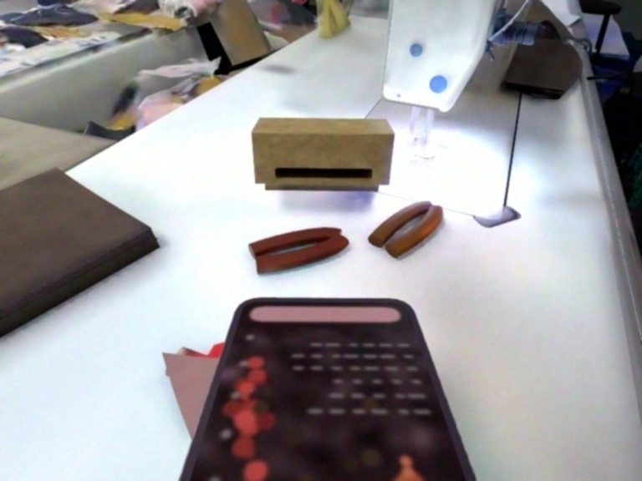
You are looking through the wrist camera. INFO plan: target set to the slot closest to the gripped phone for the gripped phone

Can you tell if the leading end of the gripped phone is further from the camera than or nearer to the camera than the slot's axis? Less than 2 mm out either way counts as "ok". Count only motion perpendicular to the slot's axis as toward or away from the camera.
ok
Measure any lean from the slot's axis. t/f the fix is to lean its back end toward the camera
false
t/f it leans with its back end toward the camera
true
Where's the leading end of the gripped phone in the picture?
[324, 303]
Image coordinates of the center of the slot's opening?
[323, 174]
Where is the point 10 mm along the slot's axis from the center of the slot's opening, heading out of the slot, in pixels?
[323, 178]
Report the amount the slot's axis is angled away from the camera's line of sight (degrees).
20
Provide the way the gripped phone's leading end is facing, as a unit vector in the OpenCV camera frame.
[0.00, -0.42, 0.91]
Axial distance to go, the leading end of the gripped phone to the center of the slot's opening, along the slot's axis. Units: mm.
163.7 mm
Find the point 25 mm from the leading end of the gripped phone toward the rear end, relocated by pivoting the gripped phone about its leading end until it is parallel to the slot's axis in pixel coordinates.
[325, 344]
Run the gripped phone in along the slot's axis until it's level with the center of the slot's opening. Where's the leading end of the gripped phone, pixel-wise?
[323, 173]
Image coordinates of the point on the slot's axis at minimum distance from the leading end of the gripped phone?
[324, 304]
